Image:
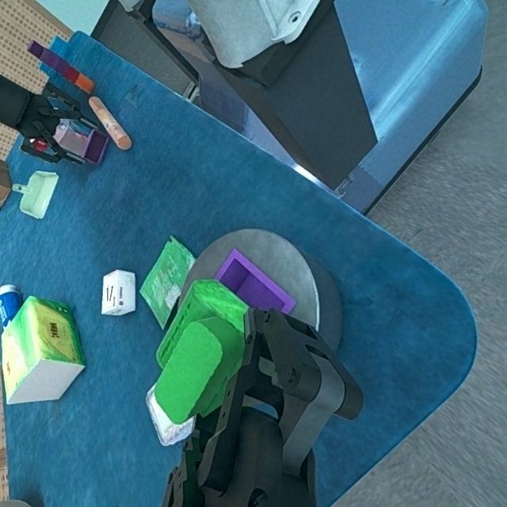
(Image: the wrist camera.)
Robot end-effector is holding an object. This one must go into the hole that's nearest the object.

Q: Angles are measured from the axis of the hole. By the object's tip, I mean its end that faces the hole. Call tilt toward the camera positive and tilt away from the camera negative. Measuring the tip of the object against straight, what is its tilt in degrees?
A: -4.3°
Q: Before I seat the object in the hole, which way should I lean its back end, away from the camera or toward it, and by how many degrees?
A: Away from the camera, by 4.3 degrees.
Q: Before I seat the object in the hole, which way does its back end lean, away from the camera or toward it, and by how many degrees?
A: Toward the camera, by 4.3 degrees.
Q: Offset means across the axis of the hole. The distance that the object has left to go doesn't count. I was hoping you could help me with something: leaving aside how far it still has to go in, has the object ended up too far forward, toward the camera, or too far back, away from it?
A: forward
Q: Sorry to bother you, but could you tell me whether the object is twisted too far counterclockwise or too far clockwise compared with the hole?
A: Counterclockwise
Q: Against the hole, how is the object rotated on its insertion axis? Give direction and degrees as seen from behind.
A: Anticlockwise 2.3°
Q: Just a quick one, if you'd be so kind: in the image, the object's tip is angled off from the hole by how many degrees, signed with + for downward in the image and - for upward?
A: -10.4°
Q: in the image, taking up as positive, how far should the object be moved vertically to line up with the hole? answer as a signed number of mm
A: +20 mm
